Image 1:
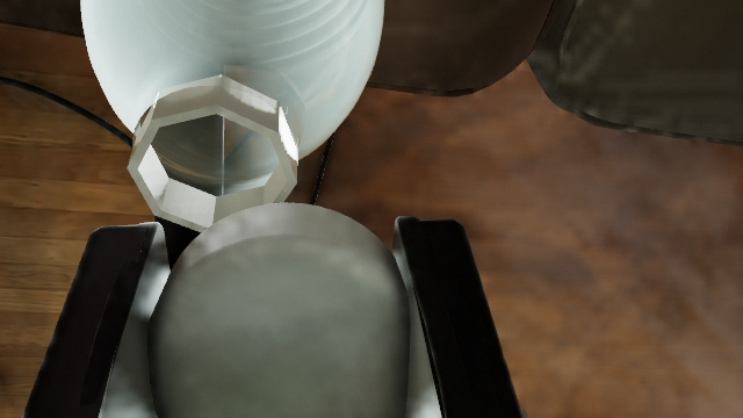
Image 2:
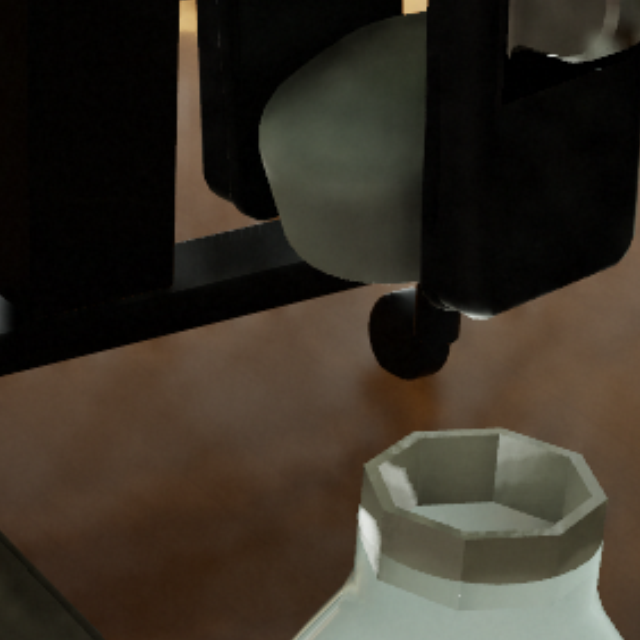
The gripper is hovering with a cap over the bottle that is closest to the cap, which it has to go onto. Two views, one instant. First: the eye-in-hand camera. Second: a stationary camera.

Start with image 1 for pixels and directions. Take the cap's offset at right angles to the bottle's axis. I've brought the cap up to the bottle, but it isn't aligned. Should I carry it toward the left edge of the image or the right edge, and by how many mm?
The left edge, 11.0 mm
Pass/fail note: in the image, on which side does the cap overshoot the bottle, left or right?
Right
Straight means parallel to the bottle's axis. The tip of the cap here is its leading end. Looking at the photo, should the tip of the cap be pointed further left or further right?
It should be pointed further left.
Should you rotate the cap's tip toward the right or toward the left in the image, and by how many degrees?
Toward the left, 3°
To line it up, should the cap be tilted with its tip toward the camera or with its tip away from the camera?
Tilt it 22° with its tip toward the camera.
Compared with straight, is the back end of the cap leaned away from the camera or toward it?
Toward the camera
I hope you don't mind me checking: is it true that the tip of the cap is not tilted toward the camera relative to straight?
Yes
